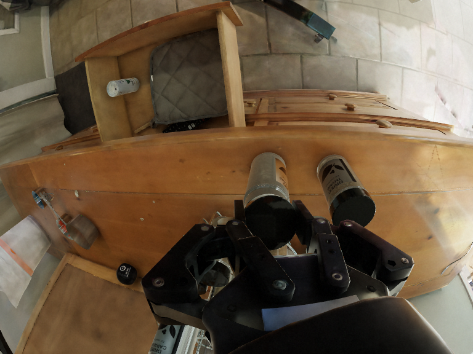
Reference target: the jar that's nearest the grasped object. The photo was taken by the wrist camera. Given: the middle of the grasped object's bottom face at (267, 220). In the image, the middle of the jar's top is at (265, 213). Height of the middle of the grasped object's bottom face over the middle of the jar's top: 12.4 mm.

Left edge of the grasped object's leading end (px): (241, 219)
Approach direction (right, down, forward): [0.16, -0.50, 0.85]
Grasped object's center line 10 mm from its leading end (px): (270, 223)
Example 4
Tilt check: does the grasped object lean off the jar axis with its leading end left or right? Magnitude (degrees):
Left, 11°
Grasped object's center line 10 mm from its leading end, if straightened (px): (267, 229)
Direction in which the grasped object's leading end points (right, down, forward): [-0.03, 0.00, 1.00]
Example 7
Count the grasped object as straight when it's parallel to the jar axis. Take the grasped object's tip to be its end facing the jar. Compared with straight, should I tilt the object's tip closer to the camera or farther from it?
Closer to the camera.
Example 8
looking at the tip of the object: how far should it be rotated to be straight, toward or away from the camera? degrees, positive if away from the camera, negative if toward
-30°
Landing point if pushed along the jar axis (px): (268, 211)
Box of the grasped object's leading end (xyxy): [241, 194, 293, 245]
